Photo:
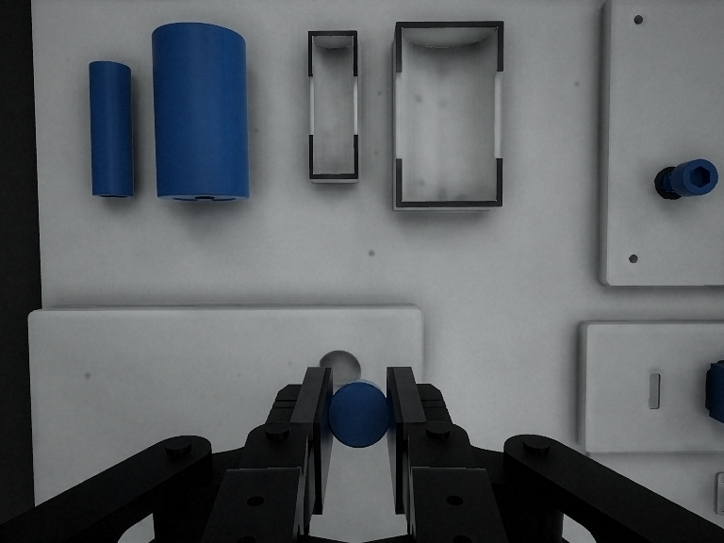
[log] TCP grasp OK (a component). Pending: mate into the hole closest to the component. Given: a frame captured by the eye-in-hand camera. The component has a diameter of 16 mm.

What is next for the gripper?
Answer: Tilt the component's rear end 13° down in the image, pivoting on its leading end. Move the component 8.9 mm left and 4.7 mm up in the image. Then push it straight in.
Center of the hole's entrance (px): (338, 372)
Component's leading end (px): (361, 403)
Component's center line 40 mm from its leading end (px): (359, 412)
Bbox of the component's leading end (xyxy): [338, 379, 385, 427]
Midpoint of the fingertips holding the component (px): (359, 410)
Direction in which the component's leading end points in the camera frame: [0.01, 0.18, 0.98]

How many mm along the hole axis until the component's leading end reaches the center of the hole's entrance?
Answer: Unclear from nearly end-on: about 22 to 44 mm. A side view would help.
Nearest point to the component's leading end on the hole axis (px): (335, 389)
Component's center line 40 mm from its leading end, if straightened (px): (360, 447)
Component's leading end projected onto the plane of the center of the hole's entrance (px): (362, 384)
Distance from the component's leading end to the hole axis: 10.0 mm
